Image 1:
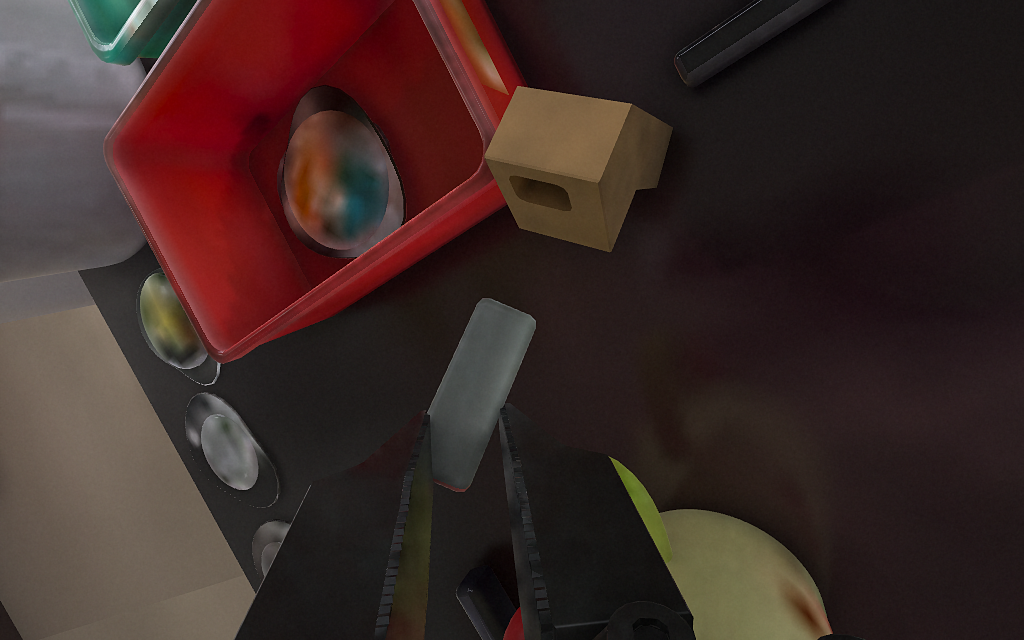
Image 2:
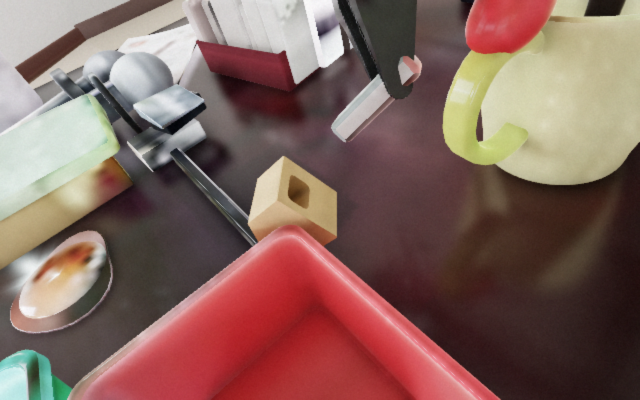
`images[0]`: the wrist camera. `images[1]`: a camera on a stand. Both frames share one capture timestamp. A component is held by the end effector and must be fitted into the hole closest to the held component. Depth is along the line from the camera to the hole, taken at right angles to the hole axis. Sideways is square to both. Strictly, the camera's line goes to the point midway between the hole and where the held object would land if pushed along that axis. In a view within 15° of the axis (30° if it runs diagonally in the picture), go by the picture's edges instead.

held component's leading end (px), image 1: (509, 310)
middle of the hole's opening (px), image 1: (540, 193)
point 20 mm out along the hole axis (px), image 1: (506, 269)
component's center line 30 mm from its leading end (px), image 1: (448, 450)
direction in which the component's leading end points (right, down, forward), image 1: [0.38, -0.88, 0.28]
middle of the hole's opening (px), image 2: (299, 191)
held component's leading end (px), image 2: (340, 131)
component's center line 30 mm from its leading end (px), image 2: (400, 72)
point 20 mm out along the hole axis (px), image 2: (332, 165)
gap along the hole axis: 30.0 mm
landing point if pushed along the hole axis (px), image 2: (290, 174)
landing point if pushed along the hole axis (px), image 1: (563, 186)
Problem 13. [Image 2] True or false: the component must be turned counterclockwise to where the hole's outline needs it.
True
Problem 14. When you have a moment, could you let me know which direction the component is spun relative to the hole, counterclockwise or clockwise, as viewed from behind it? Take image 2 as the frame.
Clockwise
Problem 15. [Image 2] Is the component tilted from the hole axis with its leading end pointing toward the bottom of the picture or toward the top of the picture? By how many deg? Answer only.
down, 4.2 degrees
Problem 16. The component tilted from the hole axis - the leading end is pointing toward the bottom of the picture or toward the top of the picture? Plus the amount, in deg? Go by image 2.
down, 4.2 degrees
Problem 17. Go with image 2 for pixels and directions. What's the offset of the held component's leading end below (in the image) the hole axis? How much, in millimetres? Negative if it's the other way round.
-8.1
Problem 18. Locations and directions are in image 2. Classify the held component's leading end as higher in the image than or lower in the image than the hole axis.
higher
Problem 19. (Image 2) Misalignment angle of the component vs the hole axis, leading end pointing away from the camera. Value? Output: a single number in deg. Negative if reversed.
0.7
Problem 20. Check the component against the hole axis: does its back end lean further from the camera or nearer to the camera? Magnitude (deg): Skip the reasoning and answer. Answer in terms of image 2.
nearer, 0.7 degrees
